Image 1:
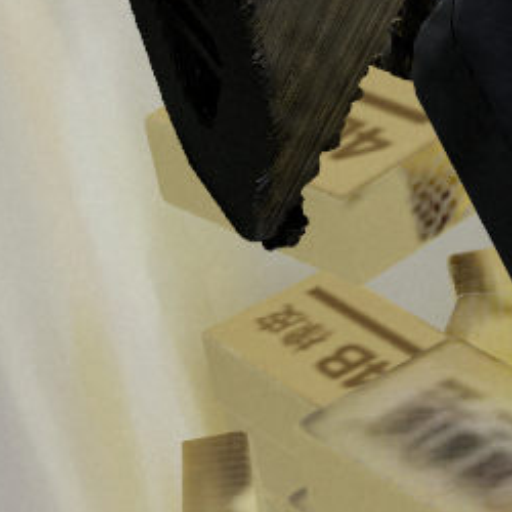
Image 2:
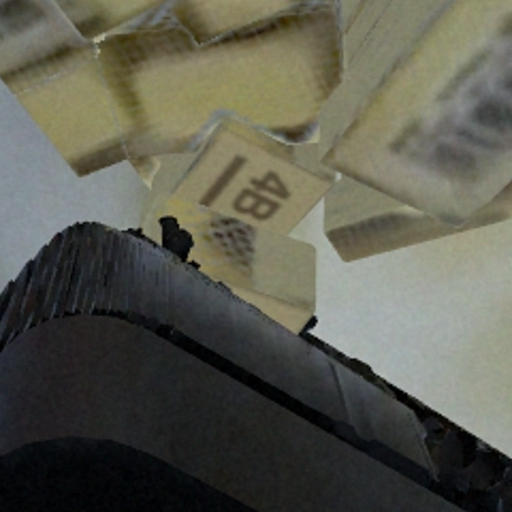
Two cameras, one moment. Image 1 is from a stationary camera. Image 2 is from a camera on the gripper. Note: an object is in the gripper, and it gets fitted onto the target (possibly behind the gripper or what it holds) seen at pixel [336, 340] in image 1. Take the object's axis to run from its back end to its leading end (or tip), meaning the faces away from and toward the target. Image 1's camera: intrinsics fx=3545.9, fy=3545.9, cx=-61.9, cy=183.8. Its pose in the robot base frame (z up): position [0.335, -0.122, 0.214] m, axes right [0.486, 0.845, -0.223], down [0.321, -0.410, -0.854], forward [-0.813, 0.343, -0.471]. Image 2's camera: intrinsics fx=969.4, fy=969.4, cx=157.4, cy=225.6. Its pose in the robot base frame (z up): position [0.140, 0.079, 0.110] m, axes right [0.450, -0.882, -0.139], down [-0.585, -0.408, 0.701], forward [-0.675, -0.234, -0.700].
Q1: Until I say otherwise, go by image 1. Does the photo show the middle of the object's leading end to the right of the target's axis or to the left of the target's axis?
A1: right
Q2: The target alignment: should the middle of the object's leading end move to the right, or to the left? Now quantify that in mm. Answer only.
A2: left, 2 mm
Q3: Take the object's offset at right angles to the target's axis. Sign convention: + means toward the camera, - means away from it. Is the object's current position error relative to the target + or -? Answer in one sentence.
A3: The error is -.
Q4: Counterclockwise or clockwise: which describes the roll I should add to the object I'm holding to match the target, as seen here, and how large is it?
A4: Clockwise, 7°.
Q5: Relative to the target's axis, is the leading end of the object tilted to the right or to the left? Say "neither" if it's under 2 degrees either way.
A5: neither
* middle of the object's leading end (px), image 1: (329, 200)
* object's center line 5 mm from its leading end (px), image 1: (321, 160)
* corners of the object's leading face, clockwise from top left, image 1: (159, 203), (301, 116), (507, 197), (360, 292)
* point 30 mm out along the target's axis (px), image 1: (286, 99)
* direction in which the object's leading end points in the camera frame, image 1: [0.23, 0.85, 0.48]
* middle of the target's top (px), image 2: (230, 217)
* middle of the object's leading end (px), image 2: (192, 293)
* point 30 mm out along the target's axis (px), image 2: (209, 387)
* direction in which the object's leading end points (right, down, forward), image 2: [0.13, -0.70, 0.71]
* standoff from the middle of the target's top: 16 mm
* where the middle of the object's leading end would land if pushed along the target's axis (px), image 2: (205, 212)
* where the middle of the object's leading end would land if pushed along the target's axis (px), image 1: (354, 322)
